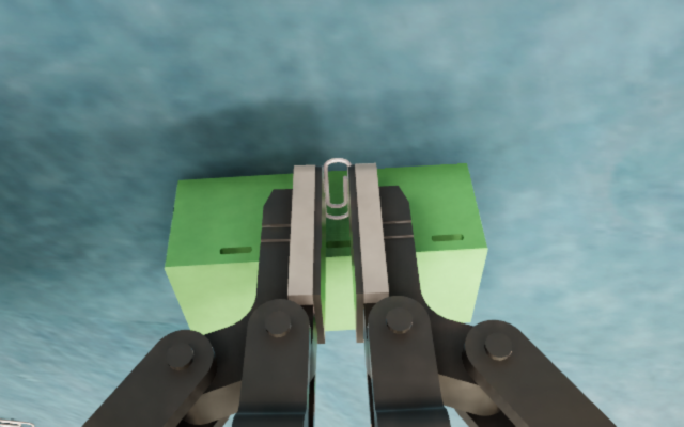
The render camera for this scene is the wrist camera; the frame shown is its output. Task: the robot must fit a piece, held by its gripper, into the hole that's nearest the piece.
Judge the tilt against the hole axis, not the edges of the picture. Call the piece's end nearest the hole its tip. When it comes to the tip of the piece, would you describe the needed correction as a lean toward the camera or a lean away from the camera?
Toward

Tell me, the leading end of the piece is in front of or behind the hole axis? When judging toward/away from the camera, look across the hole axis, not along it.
Behind

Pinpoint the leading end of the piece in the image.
(337, 218)

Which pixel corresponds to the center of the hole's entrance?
(341, 244)

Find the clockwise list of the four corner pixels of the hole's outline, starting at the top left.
(325, 241), (357, 240), (358, 246), (325, 248)

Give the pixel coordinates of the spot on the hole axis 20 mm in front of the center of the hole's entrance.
(339, 195)

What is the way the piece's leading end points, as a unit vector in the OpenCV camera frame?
[0.02, 0.48, 0.88]

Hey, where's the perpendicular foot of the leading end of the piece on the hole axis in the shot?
(341, 232)

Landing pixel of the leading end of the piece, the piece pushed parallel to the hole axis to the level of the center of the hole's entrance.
(338, 229)
